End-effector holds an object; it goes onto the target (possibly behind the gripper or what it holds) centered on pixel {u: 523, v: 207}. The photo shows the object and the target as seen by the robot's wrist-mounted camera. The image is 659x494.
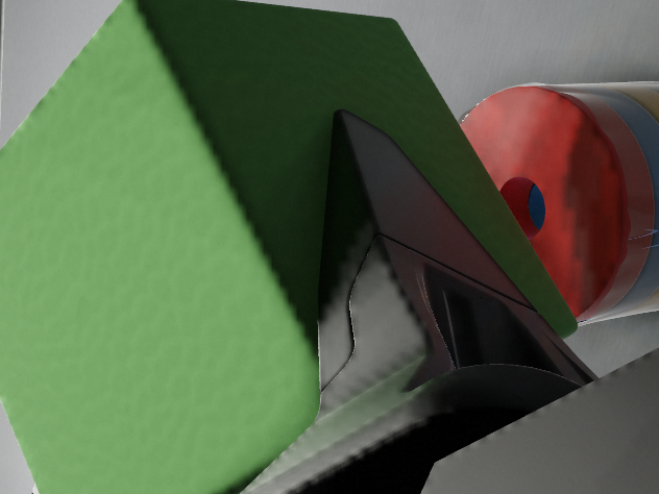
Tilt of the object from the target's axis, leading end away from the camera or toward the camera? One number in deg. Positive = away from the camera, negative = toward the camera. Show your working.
If it were straight, the object would be seen about 53° from end-on
It's seen about 36° from end-on
Its rear end leans 53 - 36 = 17° toward the camera, so its leading end points away from the camera
So: +17
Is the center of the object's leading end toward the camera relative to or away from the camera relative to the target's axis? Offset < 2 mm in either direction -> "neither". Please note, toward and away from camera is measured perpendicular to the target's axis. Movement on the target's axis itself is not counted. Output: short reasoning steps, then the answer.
Leading end at [358, 257], target at [523, 207]
Gap along the axis ≈ 20.8 mm
Pushed straight on, it lands at [444, 245]
Its miss has a component of 82.3 px away from the camera
Scale that way ≈ 3.92 px/mm
Offset = 82.3 / 3.92 = 21.0 mm
So: Away
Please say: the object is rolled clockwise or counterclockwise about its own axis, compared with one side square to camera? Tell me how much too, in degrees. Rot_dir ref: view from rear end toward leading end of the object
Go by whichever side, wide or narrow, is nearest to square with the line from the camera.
Counterclockwise, 21 deg
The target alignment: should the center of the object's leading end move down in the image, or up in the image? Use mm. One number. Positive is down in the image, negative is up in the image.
-5.0
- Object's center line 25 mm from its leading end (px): [269, 275]
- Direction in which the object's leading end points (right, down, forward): [0.66, -0.11, 0.74]
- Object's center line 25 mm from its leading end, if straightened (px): [239, 273]
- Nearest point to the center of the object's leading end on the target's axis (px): [432, 218]
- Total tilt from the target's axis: 17 deg
